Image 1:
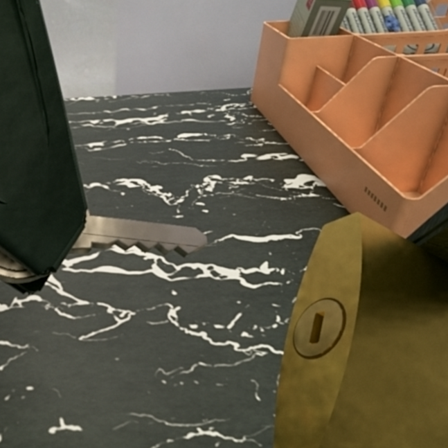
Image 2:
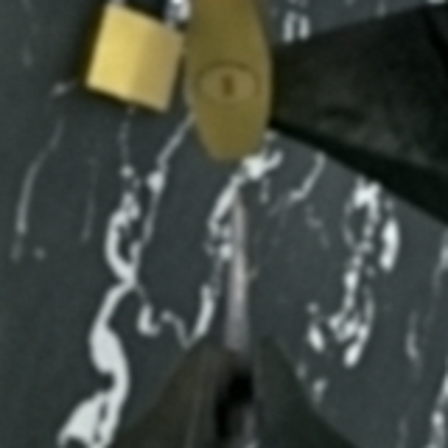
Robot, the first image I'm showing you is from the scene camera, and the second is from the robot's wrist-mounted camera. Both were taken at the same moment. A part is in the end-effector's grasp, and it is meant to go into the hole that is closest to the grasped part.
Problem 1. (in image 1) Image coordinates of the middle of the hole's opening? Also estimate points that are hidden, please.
[317, 327]
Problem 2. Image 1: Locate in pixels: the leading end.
[204, 241]
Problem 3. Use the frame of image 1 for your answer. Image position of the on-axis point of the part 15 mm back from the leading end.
[122, 232]
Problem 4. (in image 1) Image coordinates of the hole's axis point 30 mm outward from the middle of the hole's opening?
[172, 252]
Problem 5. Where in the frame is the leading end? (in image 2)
[238, 193]
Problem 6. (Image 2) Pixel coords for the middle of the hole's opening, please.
[227, 85]
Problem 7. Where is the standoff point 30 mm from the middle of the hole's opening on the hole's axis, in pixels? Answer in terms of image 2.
[222, 222]
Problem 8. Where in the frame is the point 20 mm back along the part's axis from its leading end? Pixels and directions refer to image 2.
[236, 316]
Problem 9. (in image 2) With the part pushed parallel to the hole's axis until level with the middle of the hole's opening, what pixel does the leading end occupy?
[242, 73]
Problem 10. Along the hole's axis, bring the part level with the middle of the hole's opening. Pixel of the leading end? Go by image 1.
[332, 308]
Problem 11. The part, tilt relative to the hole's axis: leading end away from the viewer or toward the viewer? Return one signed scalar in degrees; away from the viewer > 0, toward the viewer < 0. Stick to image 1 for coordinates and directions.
10.2
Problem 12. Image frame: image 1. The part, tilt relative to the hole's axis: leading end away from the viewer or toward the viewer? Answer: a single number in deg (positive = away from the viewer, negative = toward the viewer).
10.2
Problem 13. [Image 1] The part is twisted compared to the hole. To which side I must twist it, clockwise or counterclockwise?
Clockwise
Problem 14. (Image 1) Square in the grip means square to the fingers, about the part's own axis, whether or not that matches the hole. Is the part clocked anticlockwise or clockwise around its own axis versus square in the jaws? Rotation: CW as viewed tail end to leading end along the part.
anticlockwise
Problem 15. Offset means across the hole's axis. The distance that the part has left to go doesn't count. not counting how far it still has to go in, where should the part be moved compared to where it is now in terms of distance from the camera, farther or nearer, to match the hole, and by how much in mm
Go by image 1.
farther, 0.9 mm
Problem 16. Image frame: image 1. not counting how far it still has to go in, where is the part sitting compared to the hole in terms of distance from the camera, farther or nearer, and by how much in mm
nearer, 0.9 mm
